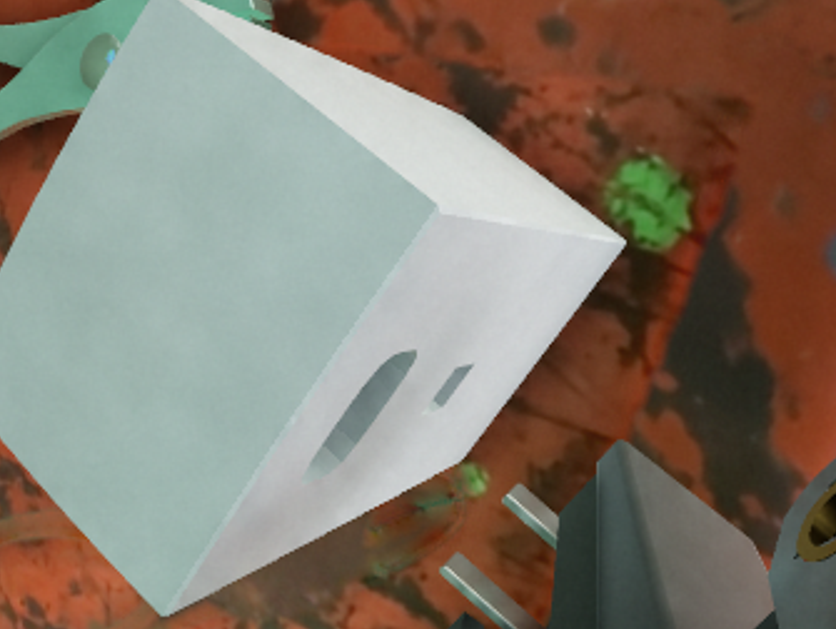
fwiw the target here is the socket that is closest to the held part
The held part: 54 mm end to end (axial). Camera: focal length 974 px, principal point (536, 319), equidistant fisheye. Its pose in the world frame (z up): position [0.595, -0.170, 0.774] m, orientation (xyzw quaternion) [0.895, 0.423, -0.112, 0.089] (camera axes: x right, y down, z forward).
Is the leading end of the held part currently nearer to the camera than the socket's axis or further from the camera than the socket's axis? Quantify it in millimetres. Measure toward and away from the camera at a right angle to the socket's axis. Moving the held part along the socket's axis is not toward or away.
0.3 mm further
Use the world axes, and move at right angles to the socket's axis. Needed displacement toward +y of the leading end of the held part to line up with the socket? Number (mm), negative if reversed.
0.7
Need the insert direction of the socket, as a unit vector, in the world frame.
[-0.97, -0.22, 0.00]
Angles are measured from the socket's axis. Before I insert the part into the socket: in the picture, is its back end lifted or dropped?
Dropped
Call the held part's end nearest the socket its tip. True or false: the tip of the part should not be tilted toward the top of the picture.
True
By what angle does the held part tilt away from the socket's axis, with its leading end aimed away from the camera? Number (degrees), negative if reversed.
-4
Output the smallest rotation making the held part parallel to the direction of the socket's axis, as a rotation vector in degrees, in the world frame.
[1, -3, 3]
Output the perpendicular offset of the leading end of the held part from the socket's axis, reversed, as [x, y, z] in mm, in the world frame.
[-0.1, 0.7, 0.1]
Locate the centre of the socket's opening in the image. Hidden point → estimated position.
(359, 417)
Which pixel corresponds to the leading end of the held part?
(478, 526)
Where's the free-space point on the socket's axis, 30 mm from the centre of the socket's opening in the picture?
(532, 566)
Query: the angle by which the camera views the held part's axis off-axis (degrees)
89
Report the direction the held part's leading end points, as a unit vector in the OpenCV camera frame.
[-0.75, -0.65, 0.12]
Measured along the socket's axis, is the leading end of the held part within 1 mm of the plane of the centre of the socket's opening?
No
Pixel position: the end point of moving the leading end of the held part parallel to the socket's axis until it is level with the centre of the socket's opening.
(357, 421)
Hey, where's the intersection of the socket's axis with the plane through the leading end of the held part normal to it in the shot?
(481, 523)
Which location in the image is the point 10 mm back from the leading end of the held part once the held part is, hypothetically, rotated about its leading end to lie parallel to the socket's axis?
(537, 576)
